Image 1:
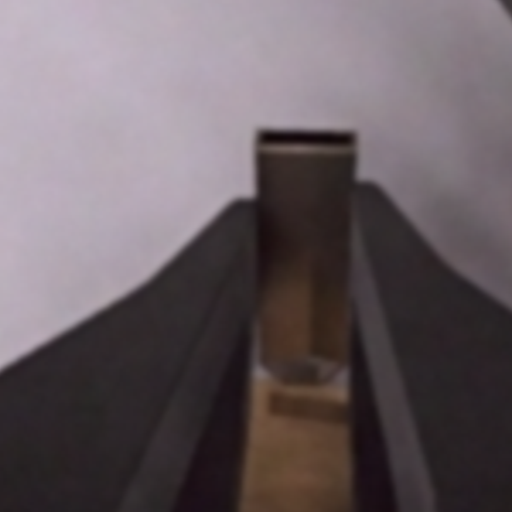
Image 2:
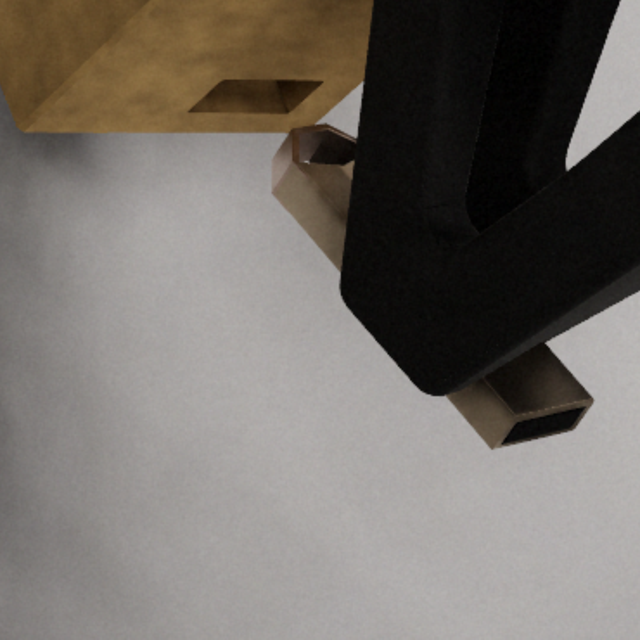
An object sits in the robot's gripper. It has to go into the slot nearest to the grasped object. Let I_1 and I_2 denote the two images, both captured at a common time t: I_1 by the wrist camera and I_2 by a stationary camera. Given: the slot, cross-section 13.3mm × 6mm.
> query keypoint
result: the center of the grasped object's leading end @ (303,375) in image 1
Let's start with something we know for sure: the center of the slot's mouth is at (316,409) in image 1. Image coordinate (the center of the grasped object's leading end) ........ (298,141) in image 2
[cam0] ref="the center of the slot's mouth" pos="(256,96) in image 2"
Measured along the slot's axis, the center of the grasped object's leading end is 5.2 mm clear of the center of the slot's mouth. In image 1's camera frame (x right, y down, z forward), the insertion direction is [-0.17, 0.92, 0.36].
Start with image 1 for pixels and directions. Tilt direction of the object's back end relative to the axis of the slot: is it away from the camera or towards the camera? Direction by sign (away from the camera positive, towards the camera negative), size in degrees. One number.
-15

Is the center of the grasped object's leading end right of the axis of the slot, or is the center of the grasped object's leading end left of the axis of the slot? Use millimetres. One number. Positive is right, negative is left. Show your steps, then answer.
Leading end at (303,375), slot at (316,409)
Gap along the axis ≈ 5.2 mm
Pushed straight in, it lands at (297,408)
Its miss has a component of 19.1 px left
Scale that way ≈ 7.32 px/mm
Offset = 19.1 / 7.32 = 2.6 mm
=> -2.6

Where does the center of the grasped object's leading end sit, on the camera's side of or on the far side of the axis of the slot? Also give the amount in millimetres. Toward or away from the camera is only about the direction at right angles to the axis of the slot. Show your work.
Image 1: leading end at (303,375), slot at (316,409)
Image 2: leading end at (298,141), slot at (256,96)
Let g be the gap along the axis, d the offset away from image 1's camera, and s the offset to the right in image 1
s ≈ -2.6 mm
In image 1 it looks 4.1 mm out along the axis: 0.86 g + 0.51 d + 0.01 s = 4.1
In image 2 it looks 2.0 mm across the axis (right is positive): -0.8 d - 0.6 s = 2.0
Solving: g = 5.1 mm, d = -0.5 mm
=> camera's side, 0.5 mm

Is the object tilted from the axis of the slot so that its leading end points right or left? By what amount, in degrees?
right, 7°
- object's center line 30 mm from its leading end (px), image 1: (305,191)
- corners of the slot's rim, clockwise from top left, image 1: (269,391), (363,404), (365,427), (267,414)
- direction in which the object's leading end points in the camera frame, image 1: [-0.04, 0.81, 0.59]
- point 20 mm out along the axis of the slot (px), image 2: (333,279)
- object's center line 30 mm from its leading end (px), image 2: (493,367)
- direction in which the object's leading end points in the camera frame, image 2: [-0.56, -0.67, 0.48]
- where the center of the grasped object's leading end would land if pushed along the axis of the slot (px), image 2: (278,95)
